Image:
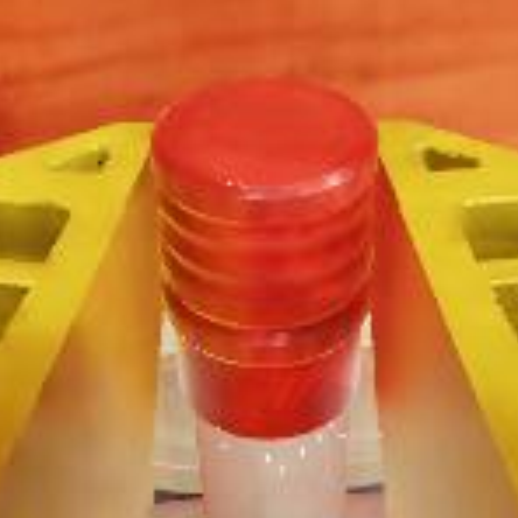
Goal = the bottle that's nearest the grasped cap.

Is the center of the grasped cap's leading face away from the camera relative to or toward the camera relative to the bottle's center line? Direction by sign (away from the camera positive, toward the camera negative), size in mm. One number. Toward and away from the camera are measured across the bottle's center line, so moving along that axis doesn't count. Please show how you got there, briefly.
Lower end at (269, 378), bottle at (270, 389)
Gap along the axis ≈ 1.5 mm
Pushed straight on, it lands at (269, 387)
Its miss has a component of 1.8 px away from the camera
Scale that way ≈ 5.24 px/mm
Offset = 1.8 / 5.24 = 0.3 mm
=> 0.3

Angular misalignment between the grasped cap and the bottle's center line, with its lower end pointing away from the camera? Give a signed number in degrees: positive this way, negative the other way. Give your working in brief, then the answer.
Lower end at (269, 378)
30 mm back along its center line: (265, 180)
If it were straight, that would be at (262, 163)
The difference has a component of 15.0 px toward the camera
At about 4.38 px/mm, that's 15.0 / 4.38 = 3.4 mm
Its top leans asin(3.4 / 30) = 7° that way, so its lower end points away from the camera
=> 7
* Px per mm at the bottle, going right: 8.5
